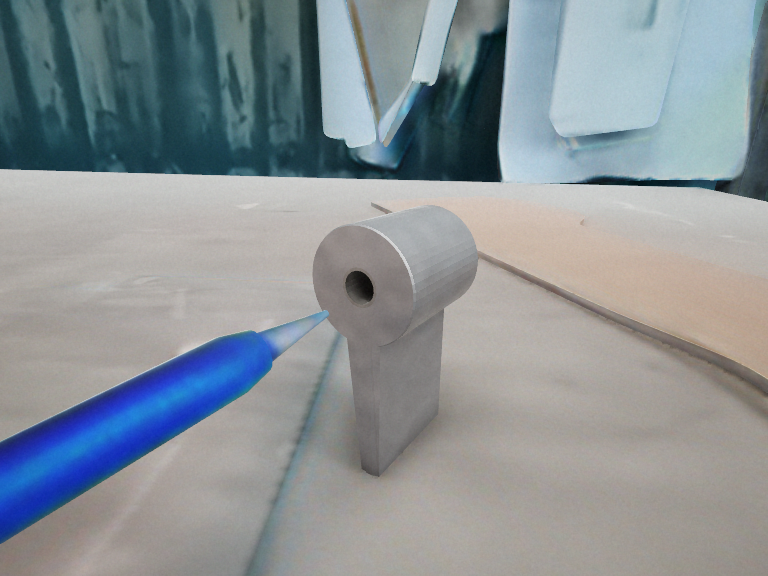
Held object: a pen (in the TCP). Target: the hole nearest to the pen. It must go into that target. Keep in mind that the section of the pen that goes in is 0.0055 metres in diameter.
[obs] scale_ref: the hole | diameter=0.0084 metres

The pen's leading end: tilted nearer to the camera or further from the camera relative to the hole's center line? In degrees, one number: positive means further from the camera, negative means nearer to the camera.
-7

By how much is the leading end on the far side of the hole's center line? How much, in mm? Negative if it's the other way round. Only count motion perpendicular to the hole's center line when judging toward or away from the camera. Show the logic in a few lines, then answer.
Leading end at [326, 313], hole at [359, 287]
Gap along the axis ≈ 12.3 mm
Pushed straight in, it lands at [360, 297]
Its miss has a component of 2.8 px further from the camera
Scale that way ≈ 3.13 px/mm
Offset = 2.8 / 3.13 = 0.9 mm
=> 0.9

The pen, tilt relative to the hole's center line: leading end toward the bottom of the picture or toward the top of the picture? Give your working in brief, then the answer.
Leading end at [326, 313]
50 mm back along its center line: [71, 452]
If it were straight, that would be at [73, 434]
The difference has a component of 16.5 px toward the bottom of the picture
At about 7.42 px/mm, that's 16.5 / 7.42 = 2.2 mm
Its rear end leans asin(2.2 / 50) = 3° that way, so its leading end points toward the top of the picture
=> up

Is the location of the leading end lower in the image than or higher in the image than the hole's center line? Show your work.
Leading end at [326, 313], hole at [359, 287]
Gap along the axis ≈ 12.3 mm
Pushed straight in, it lands at [360, 297]
Its miss has a component of 8.8 px toward the bottom of the picture
Scale that way ≈ 4.18 px/mm
Offset = 8.8 / 4.18 = 2.1 mm
=> lower
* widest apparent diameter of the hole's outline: 35 px
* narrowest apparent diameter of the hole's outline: 26 px
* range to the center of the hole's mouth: 10.6 cm
